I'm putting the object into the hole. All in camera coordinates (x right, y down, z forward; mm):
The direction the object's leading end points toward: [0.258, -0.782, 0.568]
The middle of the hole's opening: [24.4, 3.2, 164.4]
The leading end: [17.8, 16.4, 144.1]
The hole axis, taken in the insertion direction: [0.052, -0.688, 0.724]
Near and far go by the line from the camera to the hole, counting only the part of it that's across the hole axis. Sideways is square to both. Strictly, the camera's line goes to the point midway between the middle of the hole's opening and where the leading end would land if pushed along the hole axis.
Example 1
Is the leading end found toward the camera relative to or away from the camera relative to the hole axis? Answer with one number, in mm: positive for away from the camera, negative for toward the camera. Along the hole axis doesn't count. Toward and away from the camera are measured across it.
-5
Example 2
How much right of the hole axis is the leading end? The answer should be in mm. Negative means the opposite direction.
-5
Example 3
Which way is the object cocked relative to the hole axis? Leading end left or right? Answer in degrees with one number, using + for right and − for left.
+13
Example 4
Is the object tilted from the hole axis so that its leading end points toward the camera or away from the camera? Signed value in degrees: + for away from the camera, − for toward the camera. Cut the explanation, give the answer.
-9
